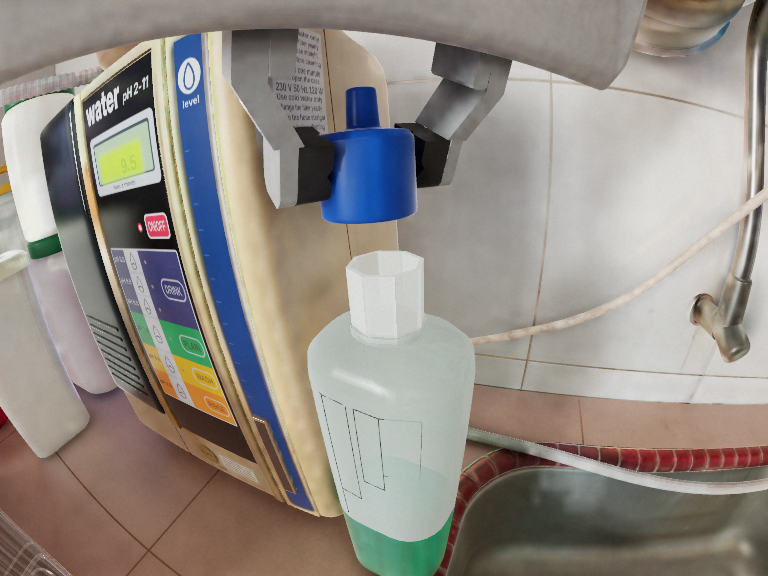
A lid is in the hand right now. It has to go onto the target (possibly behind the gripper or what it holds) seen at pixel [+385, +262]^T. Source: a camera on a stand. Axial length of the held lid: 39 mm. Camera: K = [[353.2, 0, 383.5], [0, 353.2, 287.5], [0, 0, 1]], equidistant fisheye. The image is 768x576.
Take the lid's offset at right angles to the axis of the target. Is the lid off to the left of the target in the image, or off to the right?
It's off to the left.
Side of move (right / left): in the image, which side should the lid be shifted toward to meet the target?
Right
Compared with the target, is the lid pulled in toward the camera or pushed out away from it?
Pushed out
